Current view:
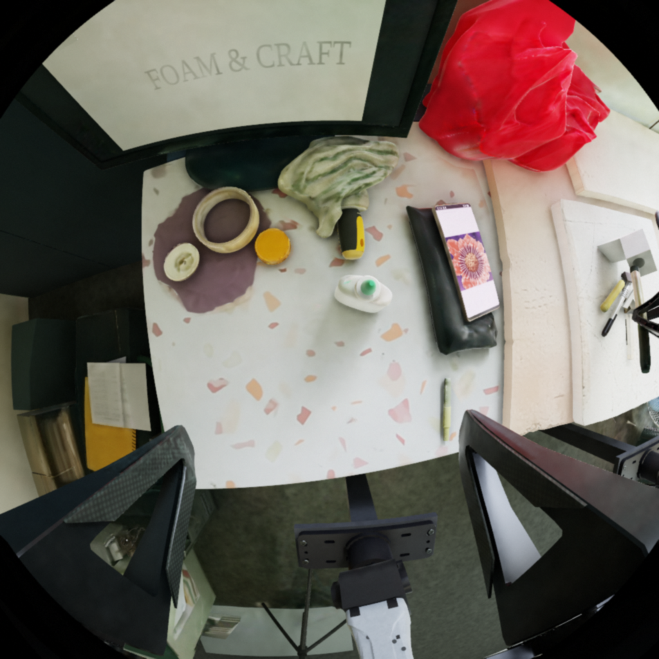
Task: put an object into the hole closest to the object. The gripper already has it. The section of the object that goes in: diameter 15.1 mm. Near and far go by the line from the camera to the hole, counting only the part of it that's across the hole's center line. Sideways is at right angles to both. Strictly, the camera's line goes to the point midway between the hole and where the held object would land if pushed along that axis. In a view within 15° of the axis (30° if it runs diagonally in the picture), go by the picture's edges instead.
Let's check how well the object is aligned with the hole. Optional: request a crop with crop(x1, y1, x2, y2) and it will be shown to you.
crop(559, 220, 659, 320)
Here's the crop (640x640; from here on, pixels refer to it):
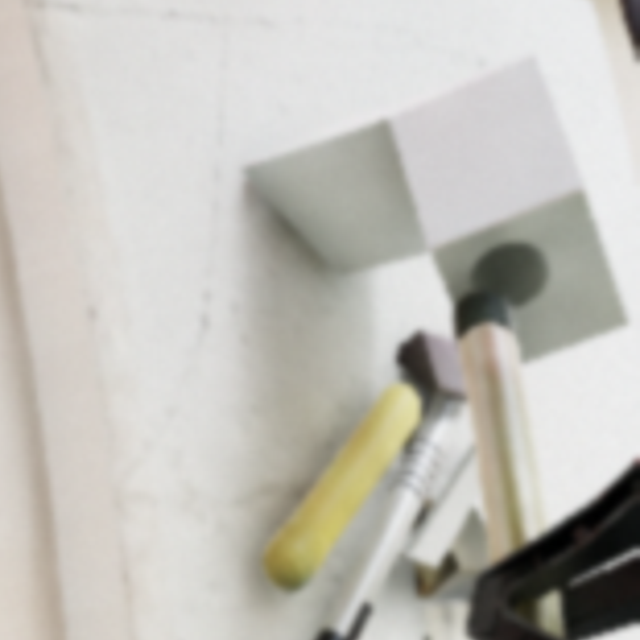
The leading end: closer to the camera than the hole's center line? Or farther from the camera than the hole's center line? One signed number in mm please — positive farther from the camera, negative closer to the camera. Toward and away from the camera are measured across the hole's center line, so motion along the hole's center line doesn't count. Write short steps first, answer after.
Leading end at (479, 306), hole at (509, 276)
Gap along the axis ≈ 4.2 mm
Pushed straight in, it lands at (475, 292)
Its miss has a component of 4.5 px farther from the camera
Scale that way ≈ 3.05 px/mm
Offset = 4.5 / 3.05 = 1.5 mm
=> +1.5
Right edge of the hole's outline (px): (548, 263)
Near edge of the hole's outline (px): (500, 245)
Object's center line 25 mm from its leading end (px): (496, 397)
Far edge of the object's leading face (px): (484, 326)
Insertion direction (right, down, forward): [0.35, -0.84, 0.41]
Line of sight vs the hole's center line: 49°
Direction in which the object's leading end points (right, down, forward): [0.38, -0.86, 0.35]
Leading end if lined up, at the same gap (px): (513, 290)
